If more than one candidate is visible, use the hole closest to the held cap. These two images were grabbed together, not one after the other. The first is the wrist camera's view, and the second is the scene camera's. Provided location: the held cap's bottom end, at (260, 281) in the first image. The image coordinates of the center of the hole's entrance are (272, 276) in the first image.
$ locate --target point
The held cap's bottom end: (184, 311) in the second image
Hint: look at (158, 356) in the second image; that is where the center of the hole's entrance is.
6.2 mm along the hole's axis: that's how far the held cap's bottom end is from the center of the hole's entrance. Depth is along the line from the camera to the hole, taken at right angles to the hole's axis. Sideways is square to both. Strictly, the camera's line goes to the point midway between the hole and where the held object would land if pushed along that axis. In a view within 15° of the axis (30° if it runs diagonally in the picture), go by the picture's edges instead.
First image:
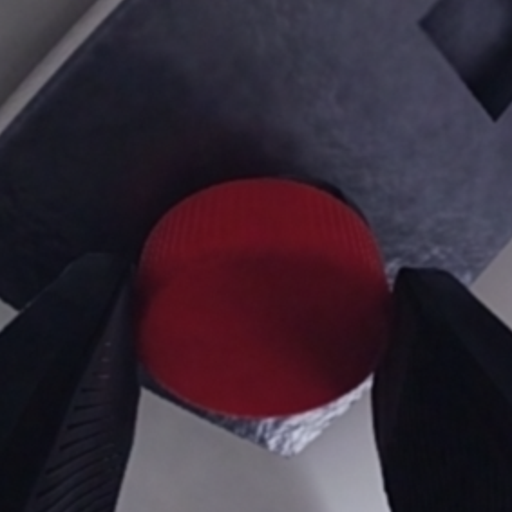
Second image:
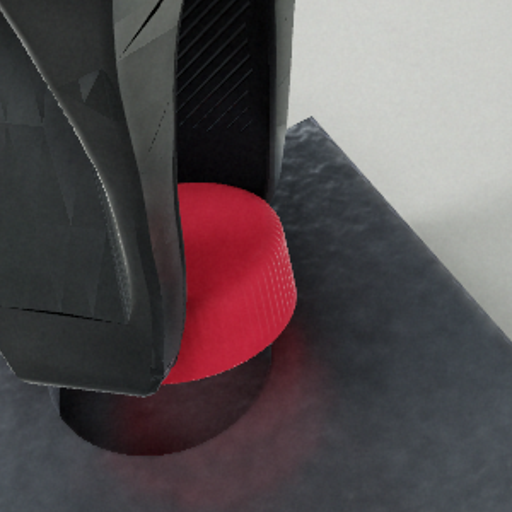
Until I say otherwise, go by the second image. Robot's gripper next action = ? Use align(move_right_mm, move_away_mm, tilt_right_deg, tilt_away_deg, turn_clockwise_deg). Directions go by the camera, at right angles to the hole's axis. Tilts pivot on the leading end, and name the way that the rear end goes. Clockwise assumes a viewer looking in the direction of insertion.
align(-5.1, -1.2, -2, -17, 0)
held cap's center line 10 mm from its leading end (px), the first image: (262, 335)
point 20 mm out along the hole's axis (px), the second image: (129, 266)
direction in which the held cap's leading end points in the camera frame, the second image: [0.18, 0.82, 0.54]
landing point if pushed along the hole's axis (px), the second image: (192, 338)
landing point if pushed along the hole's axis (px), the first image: (247, 257)
